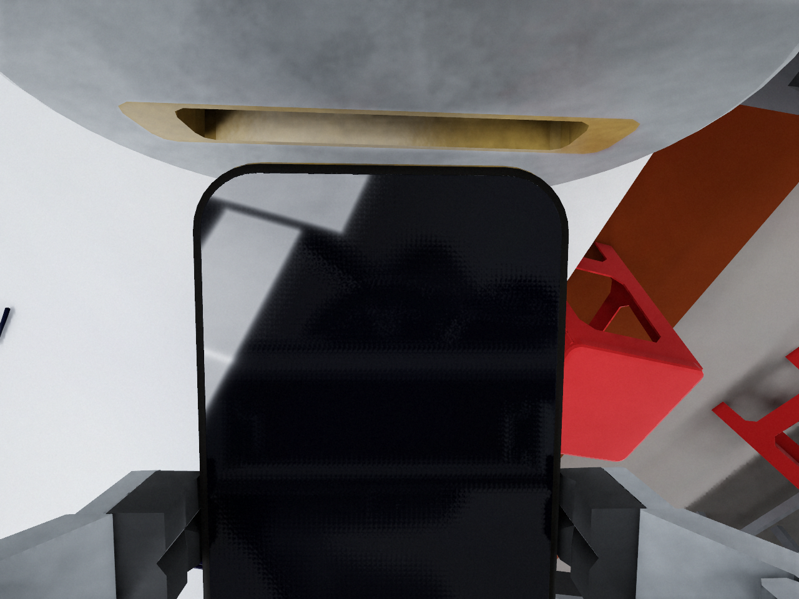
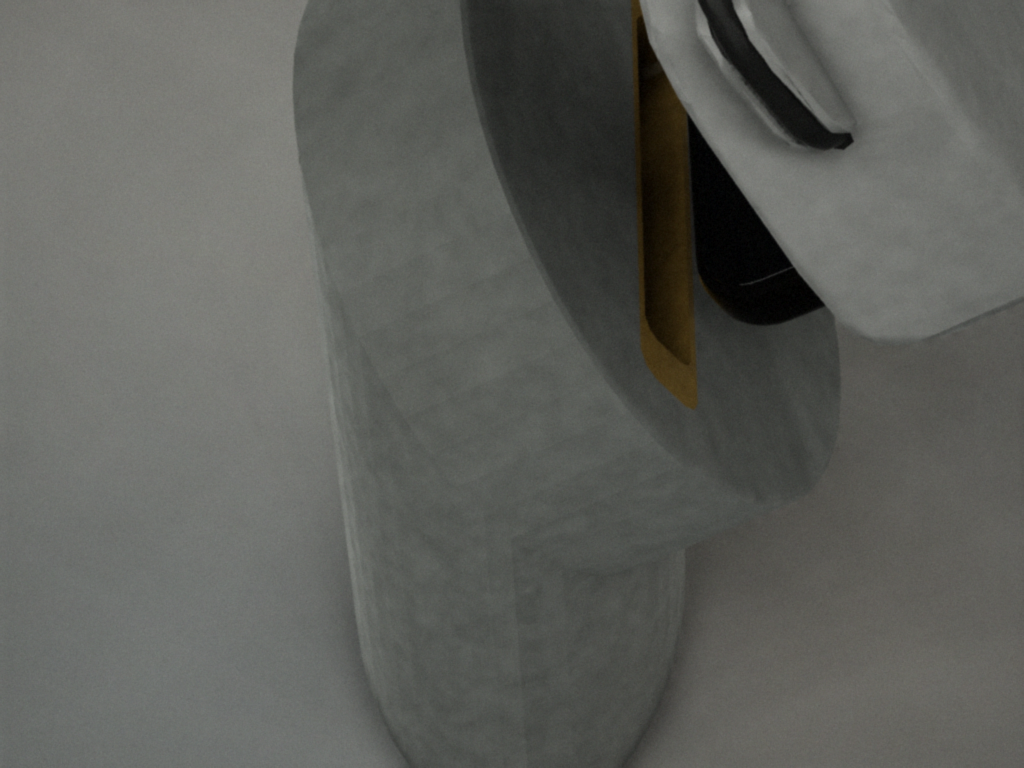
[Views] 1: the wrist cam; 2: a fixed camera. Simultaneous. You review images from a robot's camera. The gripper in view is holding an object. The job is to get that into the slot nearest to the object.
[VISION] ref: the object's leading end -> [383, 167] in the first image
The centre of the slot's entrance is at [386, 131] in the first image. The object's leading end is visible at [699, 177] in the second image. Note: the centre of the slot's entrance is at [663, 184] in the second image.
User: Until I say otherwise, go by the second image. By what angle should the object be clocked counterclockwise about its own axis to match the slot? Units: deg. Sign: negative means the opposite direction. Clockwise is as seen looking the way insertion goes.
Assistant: -1

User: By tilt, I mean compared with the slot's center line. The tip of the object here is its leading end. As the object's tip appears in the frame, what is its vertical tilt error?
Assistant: Tip tilted up

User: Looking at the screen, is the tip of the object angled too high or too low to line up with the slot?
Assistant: Too high

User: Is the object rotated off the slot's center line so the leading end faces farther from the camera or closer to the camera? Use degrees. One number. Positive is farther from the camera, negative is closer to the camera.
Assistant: -2
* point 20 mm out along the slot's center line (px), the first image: [385, 235]
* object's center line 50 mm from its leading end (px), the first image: [382, 416]
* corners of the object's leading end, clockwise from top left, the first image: [225, 158], [538, 163], [521, 175], [244, 171]
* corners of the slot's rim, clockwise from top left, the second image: [636, 7], [679, 52], [691, 372], [645, 328]
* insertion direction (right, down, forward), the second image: [-0.82, 0.37, 0.44]
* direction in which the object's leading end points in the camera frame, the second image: [-0.85, 0.35, 0.40]
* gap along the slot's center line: 6.4 mm
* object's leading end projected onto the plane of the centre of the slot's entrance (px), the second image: [668, 191]
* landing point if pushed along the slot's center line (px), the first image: [384, 134]
